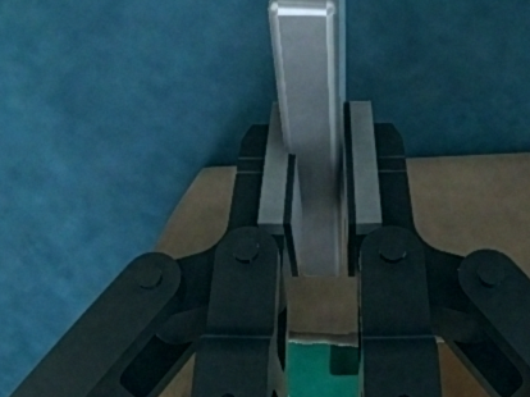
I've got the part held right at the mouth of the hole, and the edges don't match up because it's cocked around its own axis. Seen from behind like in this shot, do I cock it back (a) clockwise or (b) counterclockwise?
b
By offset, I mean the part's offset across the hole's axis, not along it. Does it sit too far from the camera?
Yes.
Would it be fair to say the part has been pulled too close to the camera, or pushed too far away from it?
pushed
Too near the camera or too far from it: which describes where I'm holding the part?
Too far from it.
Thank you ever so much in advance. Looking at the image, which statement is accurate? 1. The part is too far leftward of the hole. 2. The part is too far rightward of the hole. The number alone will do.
1
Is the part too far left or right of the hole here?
left
